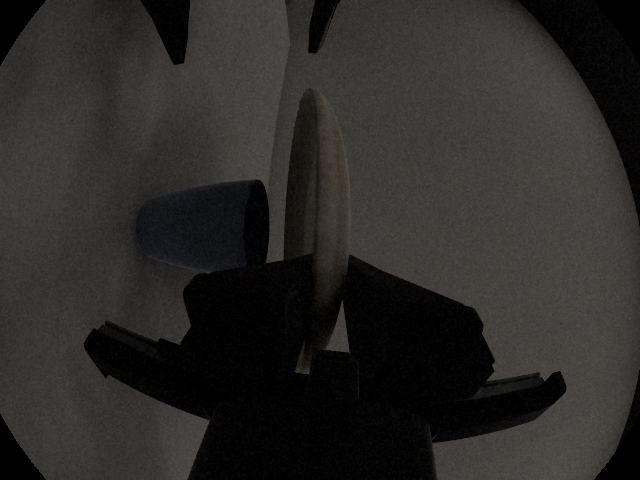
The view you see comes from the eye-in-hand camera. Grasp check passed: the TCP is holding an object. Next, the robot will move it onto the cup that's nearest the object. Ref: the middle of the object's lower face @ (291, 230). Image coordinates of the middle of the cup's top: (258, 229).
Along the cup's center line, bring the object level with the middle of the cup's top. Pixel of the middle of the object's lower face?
(254, 229)
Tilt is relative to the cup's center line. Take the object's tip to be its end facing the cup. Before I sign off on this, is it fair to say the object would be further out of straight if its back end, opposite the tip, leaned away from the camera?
Yes
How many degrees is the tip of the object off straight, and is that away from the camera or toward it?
12°, toward the camera
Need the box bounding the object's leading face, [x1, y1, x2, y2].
[283, 88, 316, 375]
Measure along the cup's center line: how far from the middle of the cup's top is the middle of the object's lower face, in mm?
27.6 mm
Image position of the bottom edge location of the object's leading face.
(288, 356)
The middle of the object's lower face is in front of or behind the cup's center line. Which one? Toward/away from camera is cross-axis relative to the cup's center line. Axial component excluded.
In front
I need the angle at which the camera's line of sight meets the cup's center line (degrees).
75
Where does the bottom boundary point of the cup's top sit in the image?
(258, 278)
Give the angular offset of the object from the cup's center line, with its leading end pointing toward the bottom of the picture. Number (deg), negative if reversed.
-1
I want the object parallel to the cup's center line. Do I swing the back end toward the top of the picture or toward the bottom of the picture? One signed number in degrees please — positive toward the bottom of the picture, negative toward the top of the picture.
-1
